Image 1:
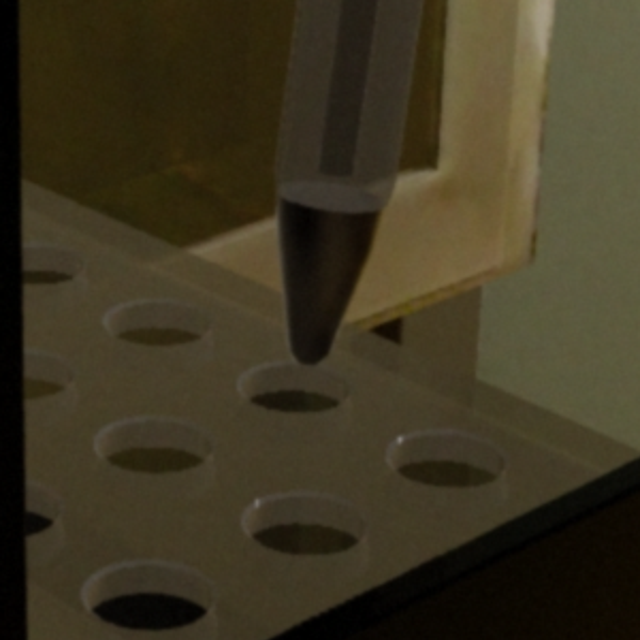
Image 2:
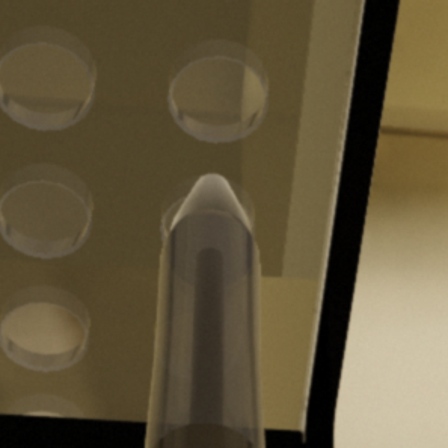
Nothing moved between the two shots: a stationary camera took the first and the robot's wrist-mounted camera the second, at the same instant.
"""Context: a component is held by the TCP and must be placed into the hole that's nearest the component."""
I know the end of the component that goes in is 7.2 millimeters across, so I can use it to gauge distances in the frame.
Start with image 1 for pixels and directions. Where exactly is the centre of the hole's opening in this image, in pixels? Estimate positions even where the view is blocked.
(306, 523)
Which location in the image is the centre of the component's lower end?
(307, 361)
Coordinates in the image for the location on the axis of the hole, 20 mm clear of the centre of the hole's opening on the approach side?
(312, 324)
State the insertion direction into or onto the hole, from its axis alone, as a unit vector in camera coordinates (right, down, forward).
[0.01, 0.87, 0.48]
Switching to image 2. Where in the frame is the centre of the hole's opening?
(218, 100)
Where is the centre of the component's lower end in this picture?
(212, 184)
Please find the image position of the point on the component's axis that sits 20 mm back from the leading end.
(210, 274)
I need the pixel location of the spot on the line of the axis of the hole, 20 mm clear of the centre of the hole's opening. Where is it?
(217, 206)
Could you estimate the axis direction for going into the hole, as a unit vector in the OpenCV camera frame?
[-0.03, -0.76, 0.65]
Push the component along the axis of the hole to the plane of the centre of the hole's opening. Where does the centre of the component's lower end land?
(213, 99)
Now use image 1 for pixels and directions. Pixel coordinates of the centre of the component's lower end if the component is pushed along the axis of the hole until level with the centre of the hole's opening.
(302, 520)
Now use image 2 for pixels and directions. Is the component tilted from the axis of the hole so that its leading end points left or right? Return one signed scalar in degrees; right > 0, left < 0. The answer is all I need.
0
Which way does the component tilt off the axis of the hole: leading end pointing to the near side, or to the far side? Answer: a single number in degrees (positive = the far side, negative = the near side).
10
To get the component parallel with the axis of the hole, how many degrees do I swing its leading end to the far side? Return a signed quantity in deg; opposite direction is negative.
-10
